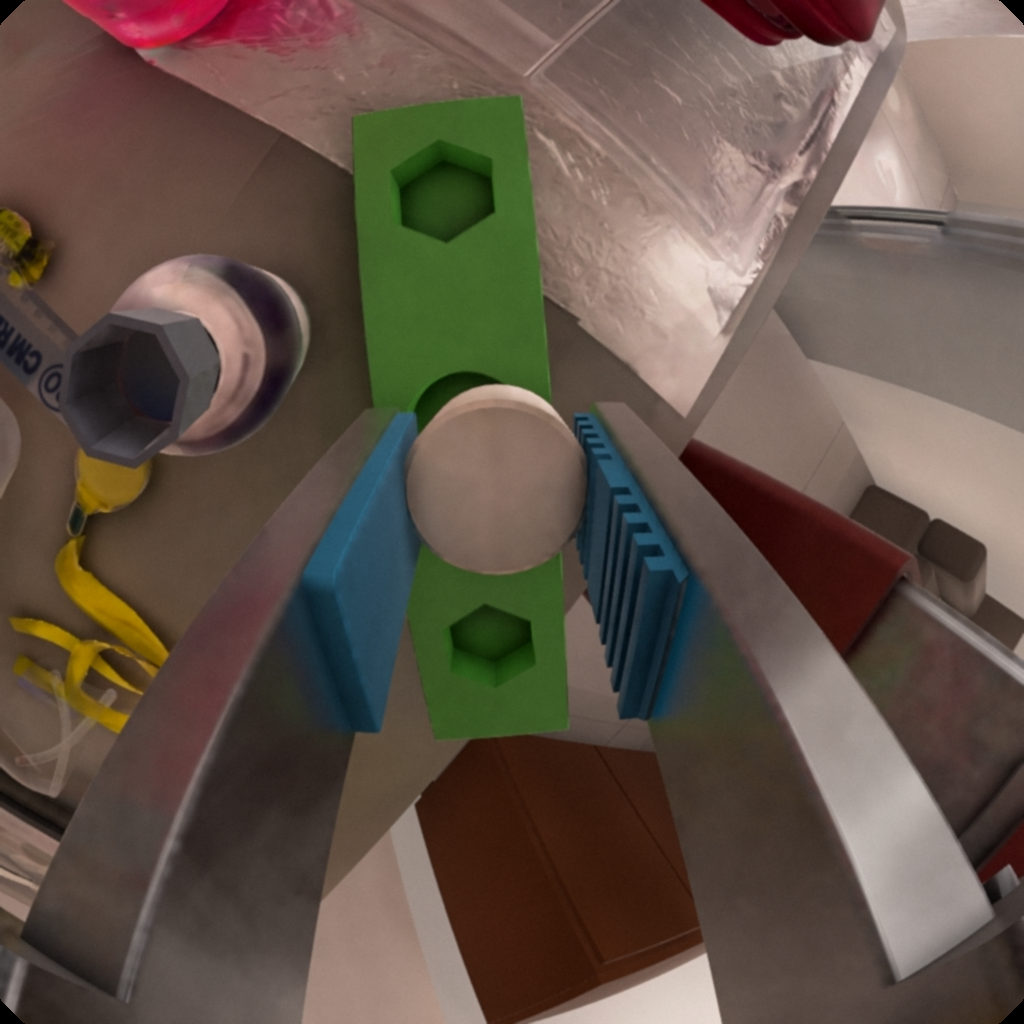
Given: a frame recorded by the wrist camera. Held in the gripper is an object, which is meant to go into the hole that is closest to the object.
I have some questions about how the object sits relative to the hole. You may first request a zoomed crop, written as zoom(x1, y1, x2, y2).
zoom(360, 280, 660, 580)
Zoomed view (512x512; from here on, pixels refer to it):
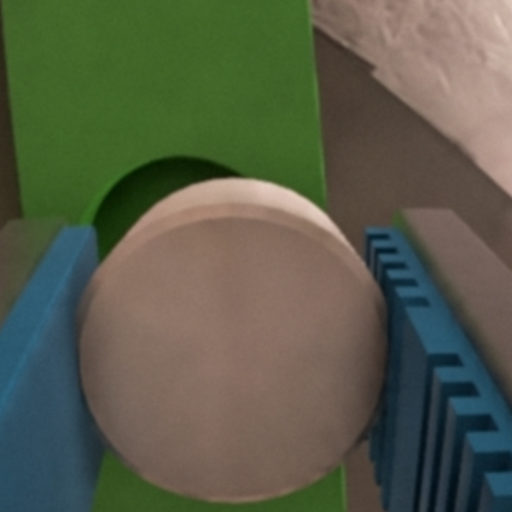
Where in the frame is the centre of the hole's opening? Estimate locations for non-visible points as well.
(178, 258)
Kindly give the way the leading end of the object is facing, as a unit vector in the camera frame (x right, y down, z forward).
[-0.02, -0.34, 0.94]
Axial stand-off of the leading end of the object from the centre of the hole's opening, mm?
Can't tell exactly when looking along the axis: probably 24 to 37 mm. A side view would settle it.
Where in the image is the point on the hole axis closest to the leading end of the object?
(163, 296)
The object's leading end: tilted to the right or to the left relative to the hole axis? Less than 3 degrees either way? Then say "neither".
neither
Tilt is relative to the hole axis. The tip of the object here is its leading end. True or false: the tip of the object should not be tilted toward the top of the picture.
True
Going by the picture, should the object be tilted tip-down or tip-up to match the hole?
tip-down
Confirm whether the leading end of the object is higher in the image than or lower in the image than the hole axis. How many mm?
0.5 mm lower
